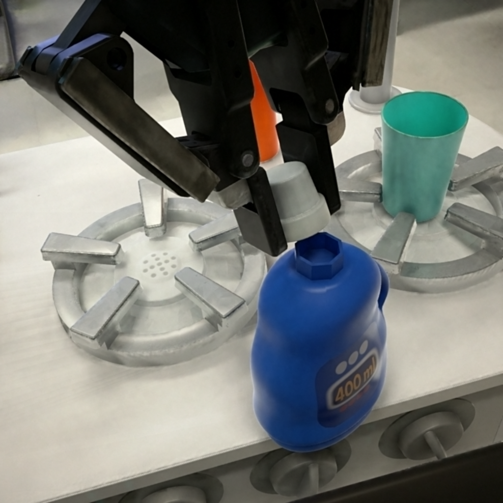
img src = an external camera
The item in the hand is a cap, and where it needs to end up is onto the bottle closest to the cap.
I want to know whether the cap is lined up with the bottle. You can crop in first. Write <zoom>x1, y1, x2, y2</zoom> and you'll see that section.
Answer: <zoom>230, 130, 380, 280</zoom>
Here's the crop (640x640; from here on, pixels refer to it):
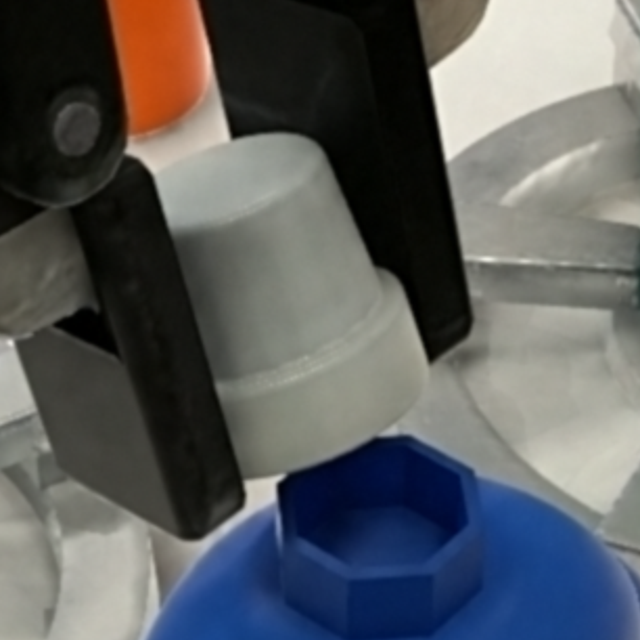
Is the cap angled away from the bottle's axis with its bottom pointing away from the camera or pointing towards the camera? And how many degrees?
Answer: Towards, 17 degrees
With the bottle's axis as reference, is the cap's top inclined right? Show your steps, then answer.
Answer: Bottom at [298, 411]
20 mm back along its center line: [230, 215]
If it were straight, that would be at [294, 239]
The difference has a component of 65.0 px left
At about 11.49 px/mm, that's 65.0 / 11.49 = 5.7 mm
Its top leans asin(5.7 / 20) = 17° that way, so its bottom points right
So: No
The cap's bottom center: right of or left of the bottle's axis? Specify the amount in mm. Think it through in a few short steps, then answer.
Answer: Bottom at [298, 411], bottle at [379, 505]
Gap along the axis ≈ 7.8 mm
Pushed straight on, it lands at [299, 472]
Its miss has a component of 78.9 px left
Scale that way ≈ 10.84 px/mm
Offset = 78.9 / 10.84 = 7.3 mm
So: Left, 7.3 mm
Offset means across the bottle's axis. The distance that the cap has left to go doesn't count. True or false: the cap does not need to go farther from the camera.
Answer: True
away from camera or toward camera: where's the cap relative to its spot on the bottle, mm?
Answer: away from camera, 4.4 mm
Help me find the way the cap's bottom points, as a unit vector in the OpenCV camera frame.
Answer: [0.33, 0.84, 0.42]
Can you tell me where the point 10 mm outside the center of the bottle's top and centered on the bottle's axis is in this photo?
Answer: [379, 425]
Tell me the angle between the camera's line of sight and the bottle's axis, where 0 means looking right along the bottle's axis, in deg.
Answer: 45 degrees
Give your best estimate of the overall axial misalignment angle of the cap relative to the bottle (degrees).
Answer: 23 degrees
